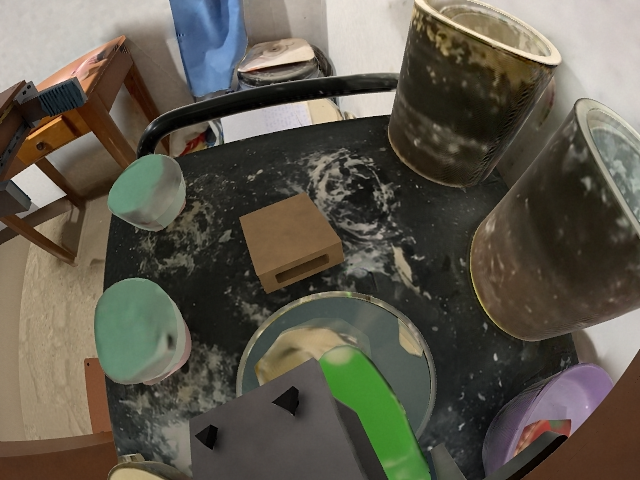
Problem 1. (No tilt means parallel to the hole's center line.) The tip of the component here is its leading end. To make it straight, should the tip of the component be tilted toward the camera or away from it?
The tip should be tilted 8.9° away from the camera.
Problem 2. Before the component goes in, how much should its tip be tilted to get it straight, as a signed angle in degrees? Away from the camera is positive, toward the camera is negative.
+8.9°
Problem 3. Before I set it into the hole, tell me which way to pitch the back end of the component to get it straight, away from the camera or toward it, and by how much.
Toward the camera by 8.9°
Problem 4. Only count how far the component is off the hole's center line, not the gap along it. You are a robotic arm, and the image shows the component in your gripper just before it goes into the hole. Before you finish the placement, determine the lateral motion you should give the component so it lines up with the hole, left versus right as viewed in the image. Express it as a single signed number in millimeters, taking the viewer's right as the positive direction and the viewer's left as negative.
+4.8 mm
